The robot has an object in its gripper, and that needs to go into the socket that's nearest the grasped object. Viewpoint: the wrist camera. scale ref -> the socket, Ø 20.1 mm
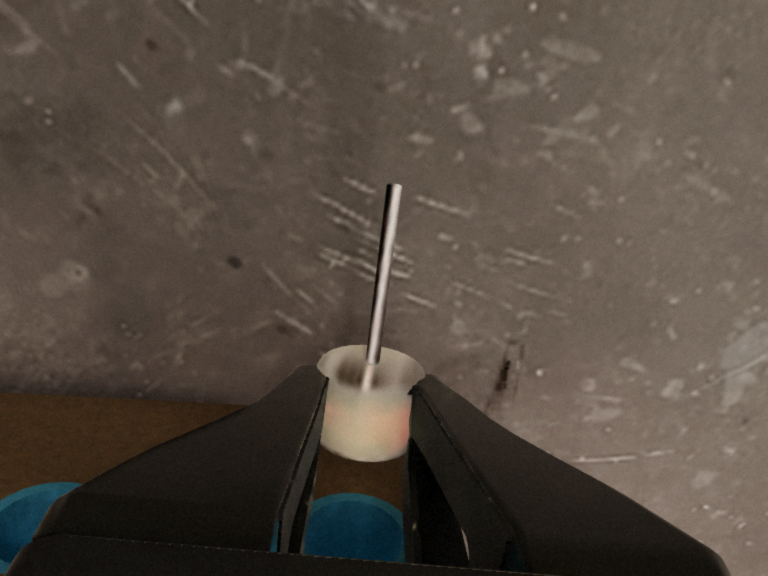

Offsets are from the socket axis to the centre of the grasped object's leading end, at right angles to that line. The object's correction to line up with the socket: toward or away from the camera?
Away

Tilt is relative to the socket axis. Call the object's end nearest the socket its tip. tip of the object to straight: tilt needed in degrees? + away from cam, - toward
+7°

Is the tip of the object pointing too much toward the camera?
Yes
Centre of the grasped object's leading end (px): (363, 437)
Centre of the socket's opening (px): (353, 535)
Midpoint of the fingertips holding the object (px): (366, 396)
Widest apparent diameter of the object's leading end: 106 px
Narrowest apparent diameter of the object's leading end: 52 px
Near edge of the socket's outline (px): (349, 573)
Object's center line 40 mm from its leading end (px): (389, 226)
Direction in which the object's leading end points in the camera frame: [-0.12, 0.95, 0.30]

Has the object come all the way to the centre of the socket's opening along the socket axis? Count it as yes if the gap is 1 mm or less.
No
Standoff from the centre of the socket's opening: 25 mm
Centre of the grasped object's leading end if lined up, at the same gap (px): (366, 432)
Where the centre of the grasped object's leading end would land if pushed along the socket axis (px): (350, 541)
